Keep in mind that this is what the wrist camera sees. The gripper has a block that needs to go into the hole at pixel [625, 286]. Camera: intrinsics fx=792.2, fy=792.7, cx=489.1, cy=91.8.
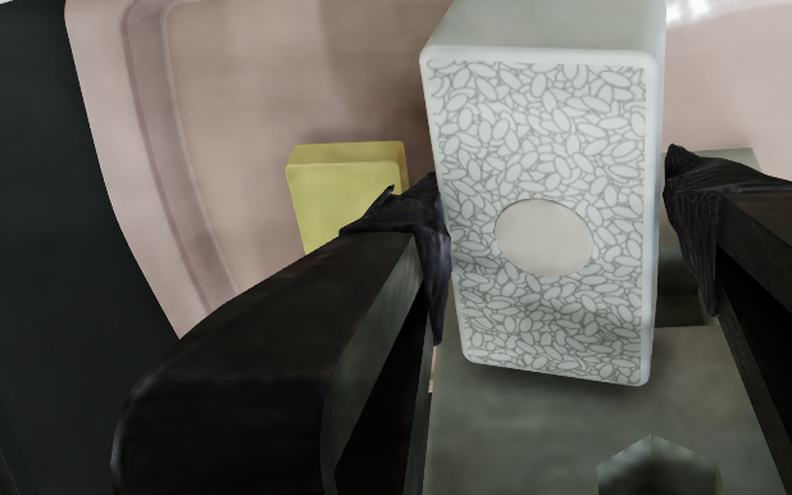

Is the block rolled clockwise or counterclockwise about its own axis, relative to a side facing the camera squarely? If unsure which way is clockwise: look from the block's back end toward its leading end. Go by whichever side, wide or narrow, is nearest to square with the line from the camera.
clockwise

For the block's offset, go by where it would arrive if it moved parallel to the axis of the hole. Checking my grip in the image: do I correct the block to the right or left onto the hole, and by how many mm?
Right, 13 mm

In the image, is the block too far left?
Yes

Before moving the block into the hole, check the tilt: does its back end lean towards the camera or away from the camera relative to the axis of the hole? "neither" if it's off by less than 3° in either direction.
neither

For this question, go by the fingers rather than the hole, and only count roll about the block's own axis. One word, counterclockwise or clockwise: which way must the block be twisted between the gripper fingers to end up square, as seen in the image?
counterclockwise

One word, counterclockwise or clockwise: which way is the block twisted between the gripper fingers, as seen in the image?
clockwise

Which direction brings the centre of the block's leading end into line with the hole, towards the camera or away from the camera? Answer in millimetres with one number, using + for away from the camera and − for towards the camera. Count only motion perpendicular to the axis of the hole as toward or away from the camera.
16

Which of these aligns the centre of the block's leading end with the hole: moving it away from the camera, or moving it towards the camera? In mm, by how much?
away, 16 mm

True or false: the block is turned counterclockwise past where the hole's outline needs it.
False

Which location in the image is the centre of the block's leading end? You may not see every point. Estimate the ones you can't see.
(563, 332)

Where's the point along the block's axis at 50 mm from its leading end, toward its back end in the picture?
(550, 128)

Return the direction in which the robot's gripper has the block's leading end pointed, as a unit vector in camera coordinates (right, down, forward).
[0.09, 0.85, 0.51]

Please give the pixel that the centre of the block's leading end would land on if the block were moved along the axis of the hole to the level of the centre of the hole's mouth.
(564, 341)
